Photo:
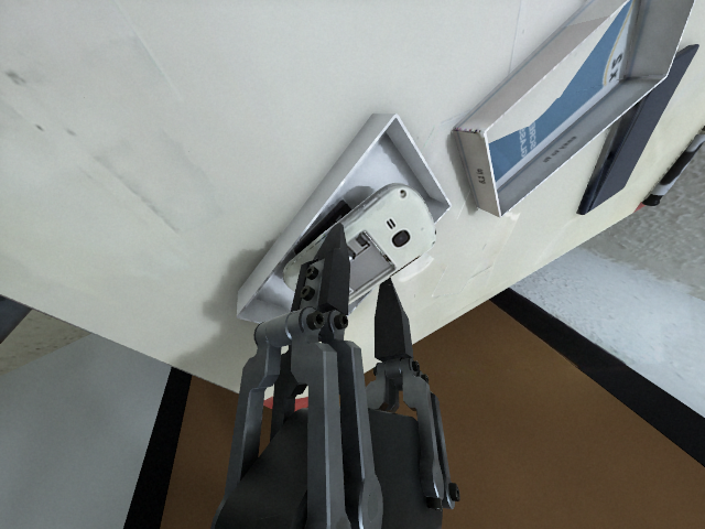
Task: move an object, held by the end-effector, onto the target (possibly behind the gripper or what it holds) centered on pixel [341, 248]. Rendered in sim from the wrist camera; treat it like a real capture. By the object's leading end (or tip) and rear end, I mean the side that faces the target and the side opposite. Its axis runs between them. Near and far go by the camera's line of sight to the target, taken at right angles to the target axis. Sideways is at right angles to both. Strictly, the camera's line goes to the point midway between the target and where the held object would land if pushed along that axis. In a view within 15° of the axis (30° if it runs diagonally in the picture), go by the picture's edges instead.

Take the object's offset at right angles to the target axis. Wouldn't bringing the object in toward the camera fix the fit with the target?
No
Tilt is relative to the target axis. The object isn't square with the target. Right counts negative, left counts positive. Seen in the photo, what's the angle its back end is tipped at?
8°
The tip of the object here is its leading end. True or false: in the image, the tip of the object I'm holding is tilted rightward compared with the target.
True
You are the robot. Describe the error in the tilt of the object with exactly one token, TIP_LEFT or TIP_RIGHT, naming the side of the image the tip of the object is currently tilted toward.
TIP_RIGHT
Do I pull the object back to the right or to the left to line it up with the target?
left
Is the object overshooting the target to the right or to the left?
right
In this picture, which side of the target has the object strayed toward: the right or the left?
It has strayed toward the right.
